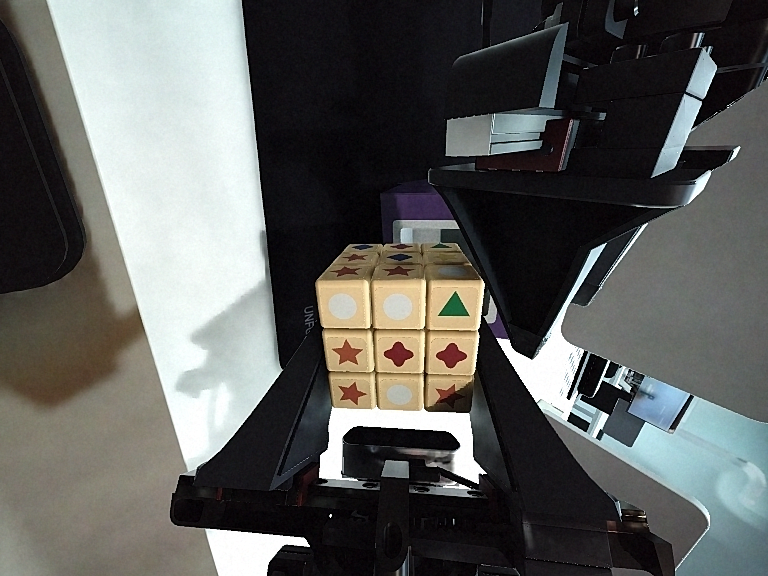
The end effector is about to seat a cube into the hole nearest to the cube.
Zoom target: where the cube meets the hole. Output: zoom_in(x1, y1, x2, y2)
zoom_in(230, 180, 490, 440)
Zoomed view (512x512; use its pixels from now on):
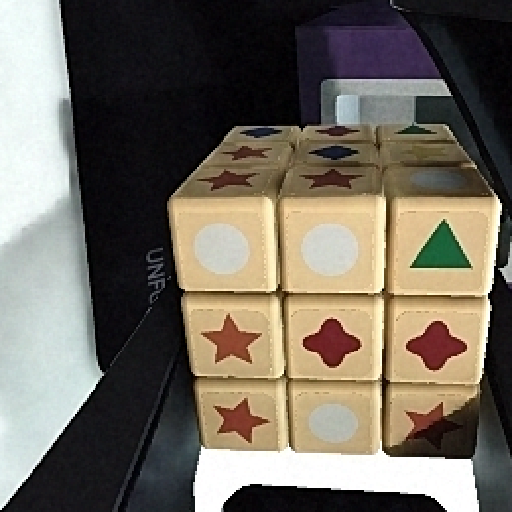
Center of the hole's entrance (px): (423, 183)
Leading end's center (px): (339, 222)
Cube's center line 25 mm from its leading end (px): (336, 262)
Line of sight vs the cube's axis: 23 deg
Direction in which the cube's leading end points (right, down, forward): [0.09, -0.38, 0.92]
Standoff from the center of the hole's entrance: 37.8 mm
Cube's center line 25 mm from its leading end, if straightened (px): (313, 267)
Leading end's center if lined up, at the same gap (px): (406, 236)
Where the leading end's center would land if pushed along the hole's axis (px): (366, 173)
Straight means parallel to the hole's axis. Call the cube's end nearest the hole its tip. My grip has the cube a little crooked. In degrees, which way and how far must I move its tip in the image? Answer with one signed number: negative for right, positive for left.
-11°
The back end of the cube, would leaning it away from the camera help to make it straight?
Yes
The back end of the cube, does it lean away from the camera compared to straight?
No
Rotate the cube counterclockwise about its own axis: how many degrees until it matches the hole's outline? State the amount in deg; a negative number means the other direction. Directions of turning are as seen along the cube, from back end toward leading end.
+1
